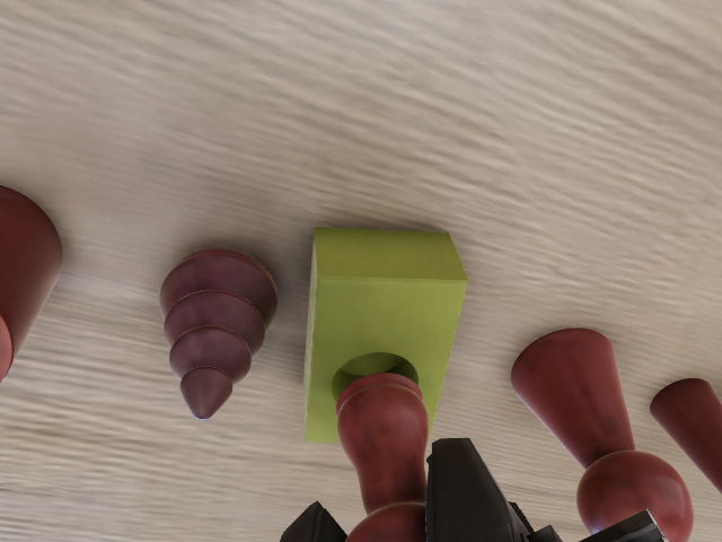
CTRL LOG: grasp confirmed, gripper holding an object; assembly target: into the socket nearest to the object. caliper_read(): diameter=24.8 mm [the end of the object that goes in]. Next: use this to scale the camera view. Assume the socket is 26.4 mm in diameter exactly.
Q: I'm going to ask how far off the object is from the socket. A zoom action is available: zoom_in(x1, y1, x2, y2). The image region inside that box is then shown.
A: zoom_in(120, 162, 500, 542)
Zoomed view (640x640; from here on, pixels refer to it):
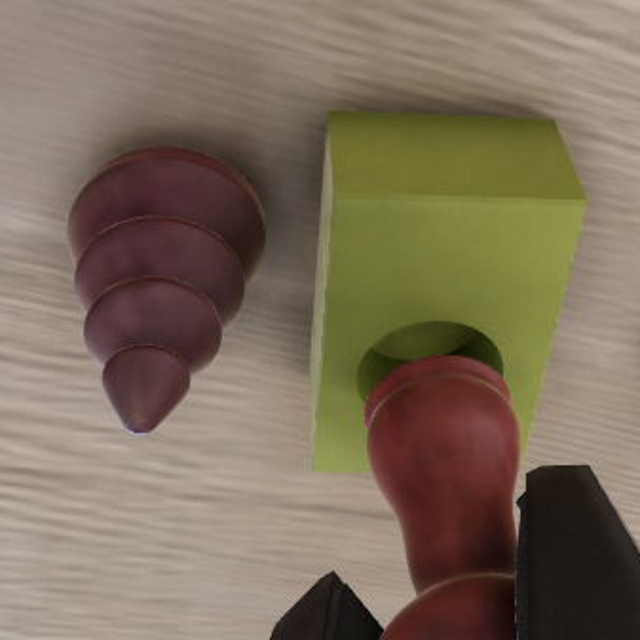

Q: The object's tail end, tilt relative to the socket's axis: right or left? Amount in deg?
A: Right, 0.6°

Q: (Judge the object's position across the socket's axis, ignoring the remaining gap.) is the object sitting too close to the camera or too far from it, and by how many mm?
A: too close to the camera, 4.6 mm

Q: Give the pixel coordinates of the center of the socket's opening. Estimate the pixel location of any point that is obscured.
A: x=430, y=376

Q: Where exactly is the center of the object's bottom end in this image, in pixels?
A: x=436, y=406

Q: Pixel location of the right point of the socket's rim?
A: x=503, y=364

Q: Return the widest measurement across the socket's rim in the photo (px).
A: 149 px

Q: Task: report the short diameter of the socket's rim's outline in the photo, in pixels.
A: 105 px

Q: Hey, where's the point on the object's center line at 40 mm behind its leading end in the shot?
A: x=475, y=623

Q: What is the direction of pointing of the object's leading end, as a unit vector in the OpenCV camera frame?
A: [-0.10, -0.55, 0.83]

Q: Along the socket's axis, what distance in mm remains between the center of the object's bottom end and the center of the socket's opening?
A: 11.5 mm

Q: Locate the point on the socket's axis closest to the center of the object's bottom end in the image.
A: x=438, y=425

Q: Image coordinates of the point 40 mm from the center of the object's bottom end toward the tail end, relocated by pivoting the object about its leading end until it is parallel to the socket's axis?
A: x=472, y=627

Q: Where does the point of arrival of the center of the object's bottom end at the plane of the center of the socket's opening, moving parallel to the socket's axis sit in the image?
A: x=429, y=357
